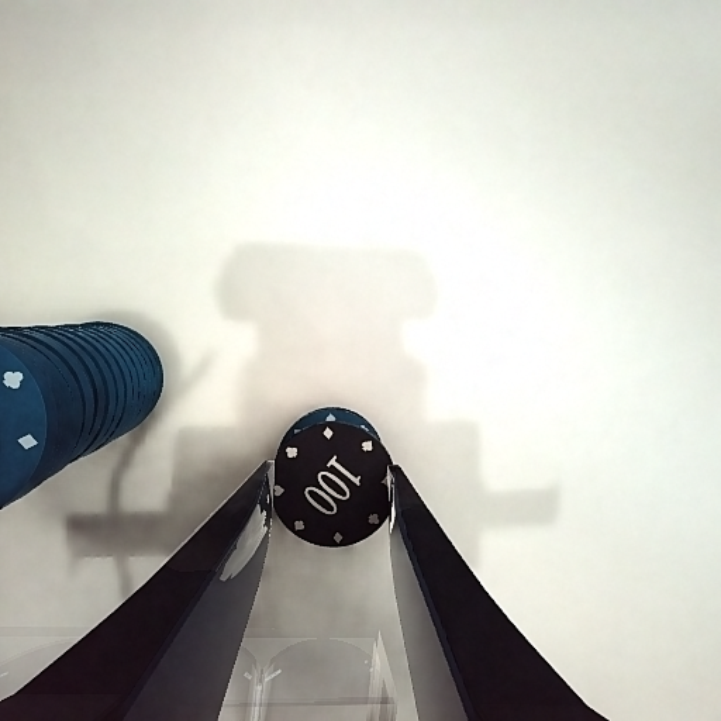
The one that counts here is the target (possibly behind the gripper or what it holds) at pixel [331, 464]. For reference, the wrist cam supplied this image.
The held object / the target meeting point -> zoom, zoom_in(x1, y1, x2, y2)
zoom_in(210, 360, 440, 590)
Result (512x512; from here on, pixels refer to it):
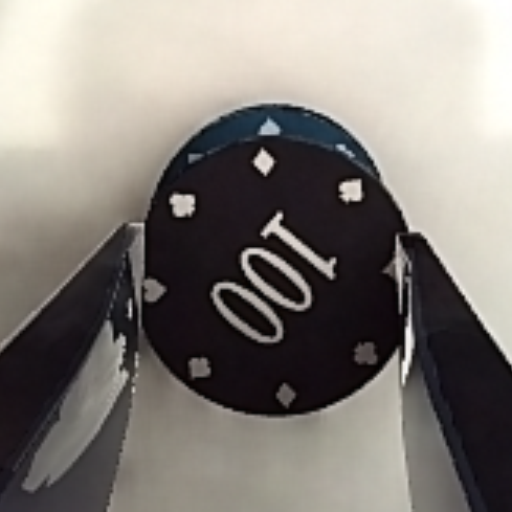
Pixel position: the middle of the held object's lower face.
(276, 270)
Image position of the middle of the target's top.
(270, 231)
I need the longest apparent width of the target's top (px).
249 px
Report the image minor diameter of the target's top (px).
236 px
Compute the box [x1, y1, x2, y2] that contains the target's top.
[146, 109, 389, 354]
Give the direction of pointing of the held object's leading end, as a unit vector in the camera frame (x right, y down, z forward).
[0.00, -0.06, 1.00]
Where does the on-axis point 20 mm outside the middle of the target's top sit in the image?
(276, 276)
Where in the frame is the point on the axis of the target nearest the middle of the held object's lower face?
(275, 263)
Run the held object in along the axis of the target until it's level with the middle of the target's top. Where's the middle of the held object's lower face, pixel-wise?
(271, 238)
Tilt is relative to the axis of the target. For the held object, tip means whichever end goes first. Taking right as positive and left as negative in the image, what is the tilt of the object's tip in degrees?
8°
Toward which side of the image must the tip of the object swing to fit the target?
Left
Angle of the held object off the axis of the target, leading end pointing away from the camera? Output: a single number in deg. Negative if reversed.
-3
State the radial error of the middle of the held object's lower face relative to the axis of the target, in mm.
1.0 mm
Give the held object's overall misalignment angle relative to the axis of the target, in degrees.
8°
